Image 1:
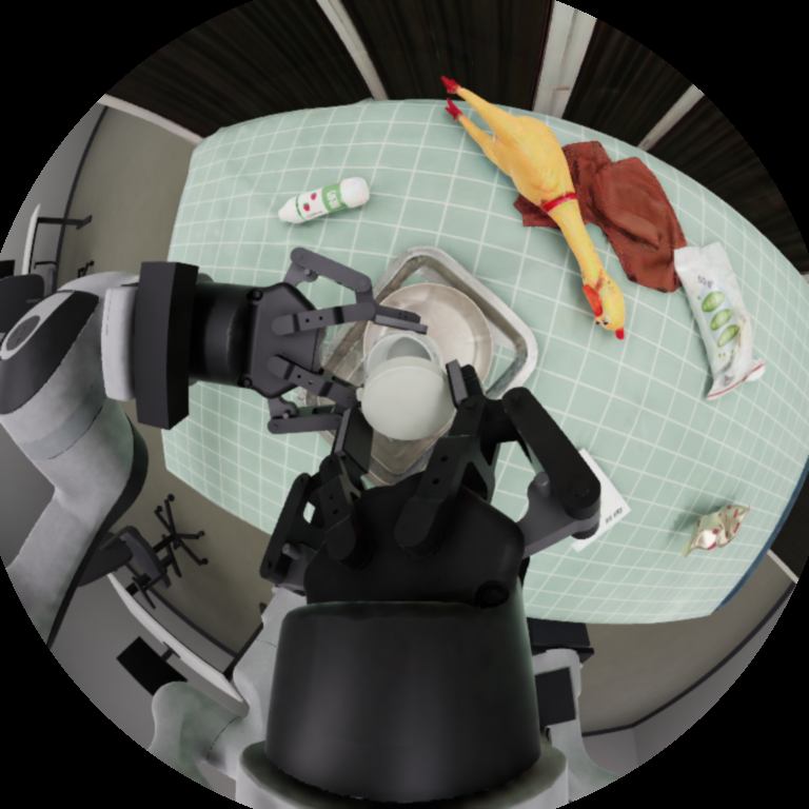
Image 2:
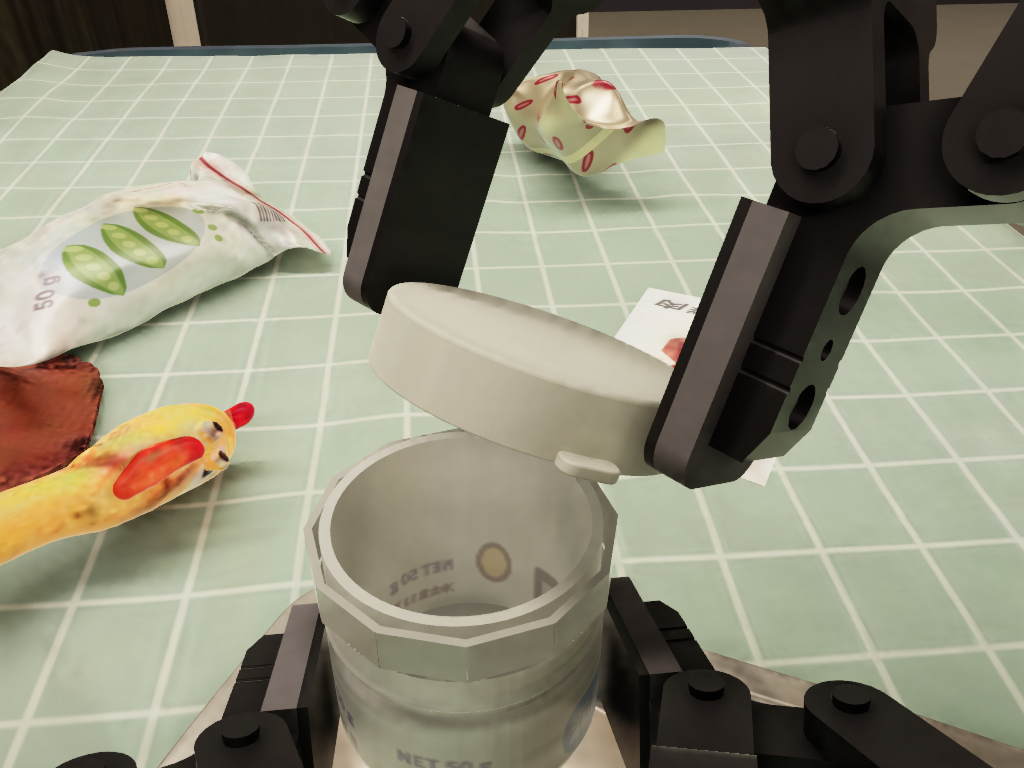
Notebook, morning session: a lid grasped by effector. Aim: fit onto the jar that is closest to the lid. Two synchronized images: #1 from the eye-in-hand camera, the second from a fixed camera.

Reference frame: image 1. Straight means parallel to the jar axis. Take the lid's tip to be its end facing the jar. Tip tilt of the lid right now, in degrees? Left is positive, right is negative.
+12°

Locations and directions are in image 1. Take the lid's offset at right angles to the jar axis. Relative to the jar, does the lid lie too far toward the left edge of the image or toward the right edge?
It lies too far toward the right edge.

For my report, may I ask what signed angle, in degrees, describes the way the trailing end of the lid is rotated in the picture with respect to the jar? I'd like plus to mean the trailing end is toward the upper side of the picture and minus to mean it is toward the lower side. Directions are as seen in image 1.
-24°

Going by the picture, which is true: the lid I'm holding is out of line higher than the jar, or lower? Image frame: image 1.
lower
